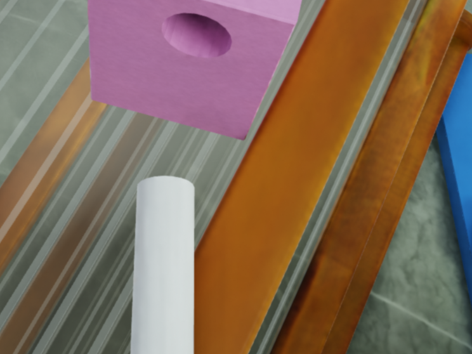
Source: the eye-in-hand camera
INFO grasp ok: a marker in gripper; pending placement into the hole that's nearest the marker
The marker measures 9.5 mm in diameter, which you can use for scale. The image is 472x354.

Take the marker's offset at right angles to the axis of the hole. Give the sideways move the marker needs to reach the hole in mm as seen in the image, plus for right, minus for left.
-1.8 mm

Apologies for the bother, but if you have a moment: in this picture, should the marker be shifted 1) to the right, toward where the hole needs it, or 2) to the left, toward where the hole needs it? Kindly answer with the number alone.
2

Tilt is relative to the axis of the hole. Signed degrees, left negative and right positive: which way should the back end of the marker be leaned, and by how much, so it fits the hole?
-13°

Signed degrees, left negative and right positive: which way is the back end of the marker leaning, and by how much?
+13°

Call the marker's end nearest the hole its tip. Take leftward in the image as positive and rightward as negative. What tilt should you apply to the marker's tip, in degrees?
-13°

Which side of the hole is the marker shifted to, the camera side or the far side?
The far side, 5.6 mm.

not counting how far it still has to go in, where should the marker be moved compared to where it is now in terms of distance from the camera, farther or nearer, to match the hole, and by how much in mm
nearer, 5.6 mm

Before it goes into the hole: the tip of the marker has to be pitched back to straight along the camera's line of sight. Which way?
Toward the lens

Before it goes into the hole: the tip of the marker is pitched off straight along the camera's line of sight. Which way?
Away from the lens
